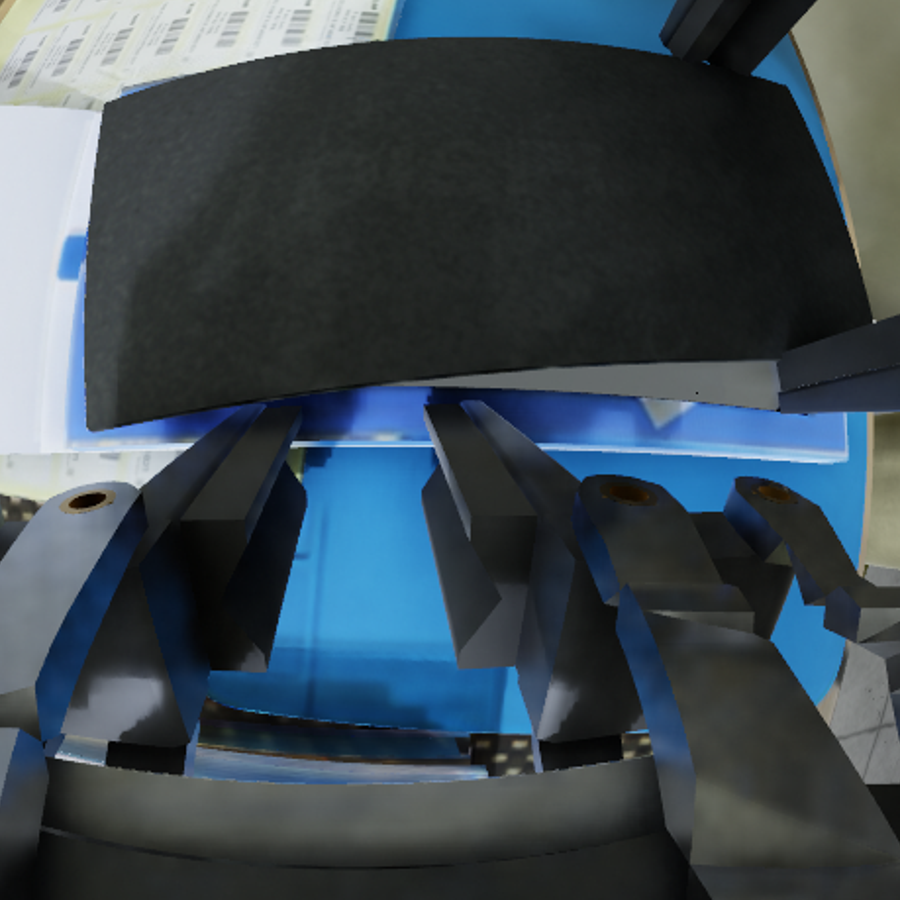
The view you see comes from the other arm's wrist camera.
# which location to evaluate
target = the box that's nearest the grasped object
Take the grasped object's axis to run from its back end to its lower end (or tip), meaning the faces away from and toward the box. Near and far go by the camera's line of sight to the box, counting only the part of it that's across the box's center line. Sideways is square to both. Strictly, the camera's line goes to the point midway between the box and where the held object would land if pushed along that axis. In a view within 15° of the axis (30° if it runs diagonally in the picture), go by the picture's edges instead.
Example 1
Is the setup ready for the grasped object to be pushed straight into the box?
Not yet. Tilt the grasped object's back end 2° to the right, pivoting on its lower end. Twist it 7° clockwise, as seen from its back end. Move the grasped object 3 mm to the right and 3 mm away from the viewer. Then slide it straight in.
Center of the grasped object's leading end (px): [520, 174]
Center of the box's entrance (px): [513, 222]
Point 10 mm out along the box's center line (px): [524, 201]
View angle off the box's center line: 33°
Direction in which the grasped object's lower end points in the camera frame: [0.01, -0.04, 1.00]
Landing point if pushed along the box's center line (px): [496, 226]
